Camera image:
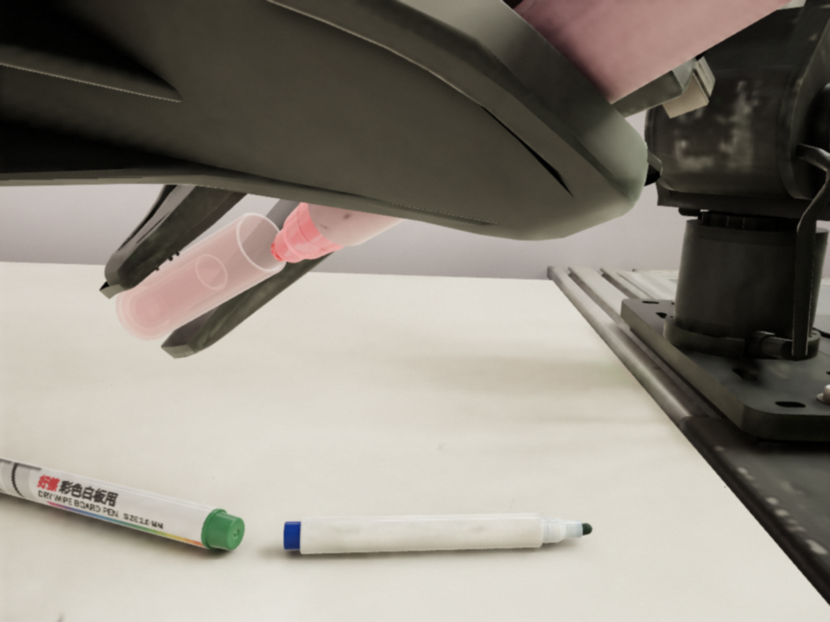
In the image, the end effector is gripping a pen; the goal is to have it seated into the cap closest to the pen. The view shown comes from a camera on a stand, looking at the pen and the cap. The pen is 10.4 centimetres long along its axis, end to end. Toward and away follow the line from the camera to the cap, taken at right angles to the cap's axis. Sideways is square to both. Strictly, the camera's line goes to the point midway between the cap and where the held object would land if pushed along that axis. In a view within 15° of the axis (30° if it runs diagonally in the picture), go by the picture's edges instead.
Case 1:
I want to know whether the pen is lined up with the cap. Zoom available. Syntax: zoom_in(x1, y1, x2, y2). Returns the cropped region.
zoom_in(170, 110, 440, 380)
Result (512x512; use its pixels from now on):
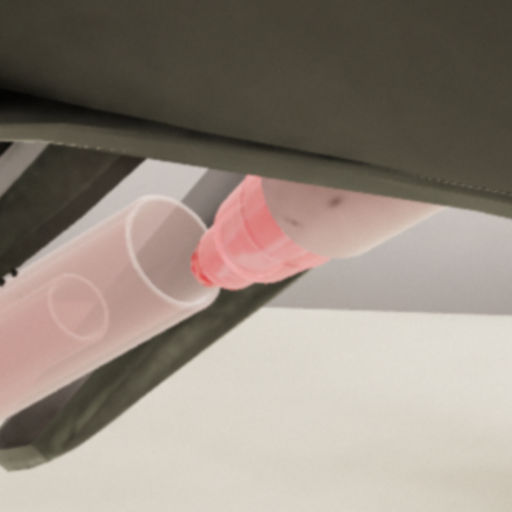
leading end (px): (202, 271)
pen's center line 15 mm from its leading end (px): (266, 226)
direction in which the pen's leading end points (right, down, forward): [-0.52, 0.19, 0.84]
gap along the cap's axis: 8.5 mm
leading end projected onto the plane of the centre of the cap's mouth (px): (144, 304)
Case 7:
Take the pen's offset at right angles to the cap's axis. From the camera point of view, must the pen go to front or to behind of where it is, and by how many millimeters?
To behind, 7.7 mm
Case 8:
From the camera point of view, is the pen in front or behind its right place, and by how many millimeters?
In front, 7.7 mm
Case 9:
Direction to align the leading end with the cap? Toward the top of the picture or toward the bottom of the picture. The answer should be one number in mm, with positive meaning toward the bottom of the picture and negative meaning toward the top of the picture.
-2.9
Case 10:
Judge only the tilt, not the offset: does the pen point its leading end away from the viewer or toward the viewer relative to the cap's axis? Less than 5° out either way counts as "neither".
away
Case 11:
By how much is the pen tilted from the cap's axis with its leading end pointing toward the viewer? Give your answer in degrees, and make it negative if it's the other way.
-23
